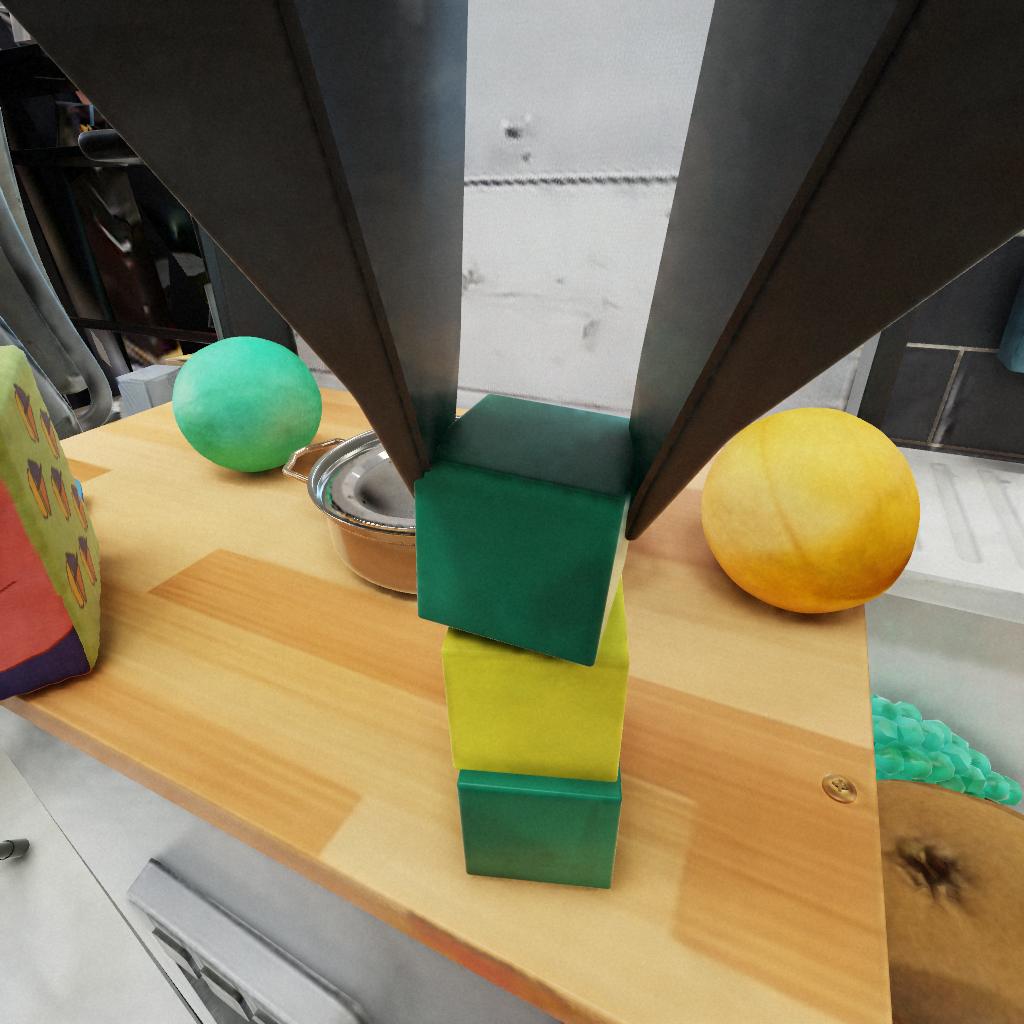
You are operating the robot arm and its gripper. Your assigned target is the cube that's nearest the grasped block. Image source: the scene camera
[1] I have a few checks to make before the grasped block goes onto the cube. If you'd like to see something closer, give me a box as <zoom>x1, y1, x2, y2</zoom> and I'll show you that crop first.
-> <zoom>350, 400, 690, 740</zoom>
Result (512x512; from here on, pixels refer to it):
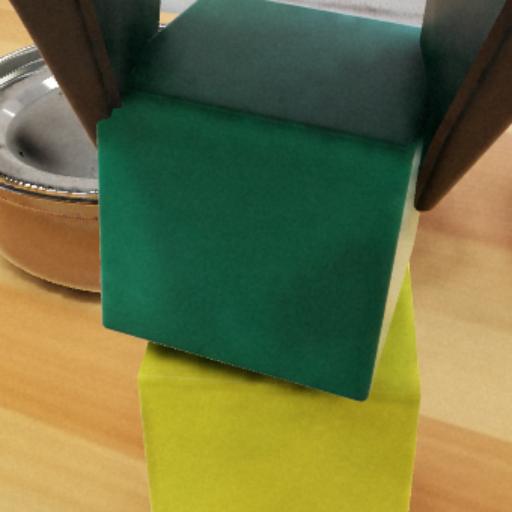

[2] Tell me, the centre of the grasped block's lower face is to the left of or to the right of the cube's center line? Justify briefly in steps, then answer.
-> Lower end at [269, 285], cube at [286, 296]
Gap along the axis ≈ 1.7 mm
Pushed straight on, it lands at [269, 297]
Its miss has a component of 16.6 px to the left
Scale that way ≈ 8.55 px/mm
Offset = 16.6 / 8.55 = 1.9 mm
Answer: Left

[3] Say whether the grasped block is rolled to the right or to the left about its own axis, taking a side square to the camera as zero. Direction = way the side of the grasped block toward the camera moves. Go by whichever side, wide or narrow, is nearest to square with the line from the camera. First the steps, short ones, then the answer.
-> Across its lower end, its midline runs from [154, 255] to [392, 317]
Square to the camera, that would run from [145, 272] to [394, 298]
So it's rolled about 14° to the left
Answer: Left

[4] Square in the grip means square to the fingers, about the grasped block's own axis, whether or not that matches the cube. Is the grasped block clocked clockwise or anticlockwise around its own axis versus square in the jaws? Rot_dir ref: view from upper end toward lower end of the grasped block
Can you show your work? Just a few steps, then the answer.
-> Across its lower end, its midline runs from [154, 255] to [392, 317]
Square in the fingers, that would run from [145, 271] to [394, 299]
So it's rolled about 13° clockwise
Answer: Clockwise

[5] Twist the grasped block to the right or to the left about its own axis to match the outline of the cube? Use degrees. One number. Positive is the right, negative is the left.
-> 12

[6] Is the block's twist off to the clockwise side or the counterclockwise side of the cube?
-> clockwise

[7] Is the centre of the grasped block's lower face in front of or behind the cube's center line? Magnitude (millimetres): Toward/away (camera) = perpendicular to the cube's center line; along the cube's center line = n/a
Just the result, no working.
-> In front, 0.1 mm

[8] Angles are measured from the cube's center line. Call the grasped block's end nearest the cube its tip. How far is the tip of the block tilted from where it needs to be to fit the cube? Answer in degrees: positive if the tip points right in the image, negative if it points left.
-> -5°
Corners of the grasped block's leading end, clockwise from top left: [198, 196], [413, 247], [366, 407], [99, 330]
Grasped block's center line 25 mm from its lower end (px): [288, 90]
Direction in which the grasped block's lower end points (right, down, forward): [-0.06, 0.86, 0.51]
